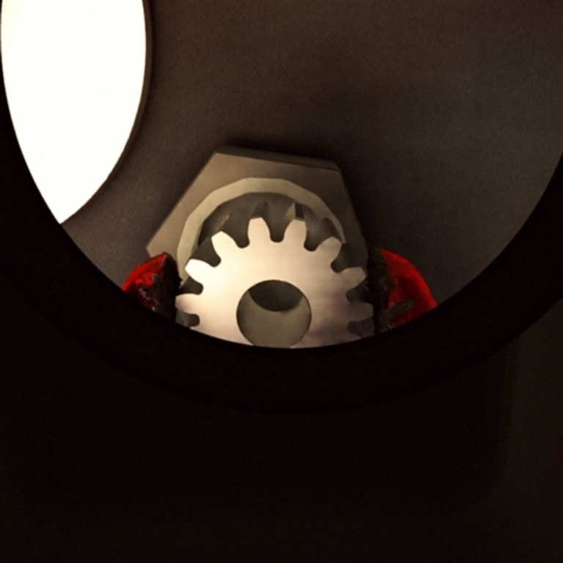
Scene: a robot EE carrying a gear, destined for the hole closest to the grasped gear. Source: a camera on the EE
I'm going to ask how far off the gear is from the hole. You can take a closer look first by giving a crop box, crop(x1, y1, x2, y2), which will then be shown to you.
crop(120, 150, 400, 430)
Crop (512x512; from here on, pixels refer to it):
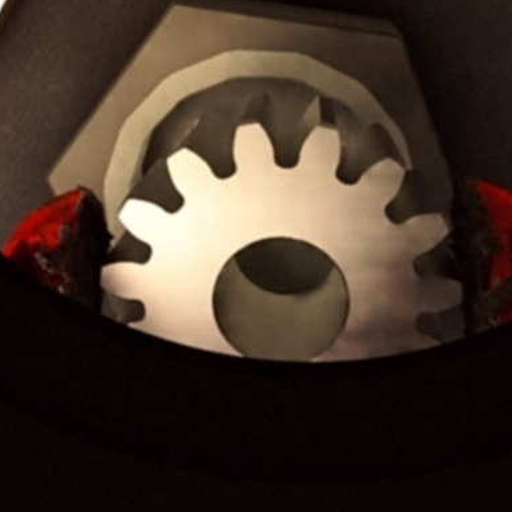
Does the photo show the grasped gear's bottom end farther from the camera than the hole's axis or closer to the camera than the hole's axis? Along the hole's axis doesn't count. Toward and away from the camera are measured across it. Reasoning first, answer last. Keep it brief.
Leading end at (286, 243), hole at (261, 207)
Gap along the axis ≈ 22.5 mm
Pushed straight in, it lands at (286, 197)
Its miss has a component of 11.5 px closer to the camera
Scale that way ≈ 5.83 px/mm
Offset = 11.5 / 5.83 = 2.0 mm
Answer: closer
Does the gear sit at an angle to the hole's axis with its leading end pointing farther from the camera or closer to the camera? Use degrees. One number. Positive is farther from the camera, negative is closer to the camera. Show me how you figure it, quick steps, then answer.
Leading end at (286, 243)
20 mm back along its center line: (282, 288)
If it were straight, that would be at (286, 298)
The difference has a component of 10.1 px closer to the camera
At about 7.67 px/mm, that's 10.1 / 7.67 = 1.3 mm
Its tail end leans asin(1.3 / 20) = 4° that way, so its leading end points farther from the camera
Answer: 4
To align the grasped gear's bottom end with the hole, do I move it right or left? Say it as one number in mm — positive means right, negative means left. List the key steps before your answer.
Leading end at (286, 243), hole at (261, 207)
Gap along the axis ≈ 22.5 mm
Pushed straight in, it lands at (286, 197)
Its miss has a component of 24.1 px right
Scale that way ≈ 6.1 px/mm
Offset = 24.1 / 6.1 = 4.0 mm
Answer: -4.0
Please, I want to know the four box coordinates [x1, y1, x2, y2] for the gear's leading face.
[135, 93, 435, 381]
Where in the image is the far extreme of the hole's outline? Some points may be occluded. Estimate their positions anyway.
(256, 328)
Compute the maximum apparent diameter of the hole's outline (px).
264 px
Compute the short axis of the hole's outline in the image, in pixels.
251 px
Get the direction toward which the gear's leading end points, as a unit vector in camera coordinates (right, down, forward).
[0.01, -0.27, 0.96]
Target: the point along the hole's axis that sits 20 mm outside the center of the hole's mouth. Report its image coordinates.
(257, 249)
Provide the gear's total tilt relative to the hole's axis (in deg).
4°
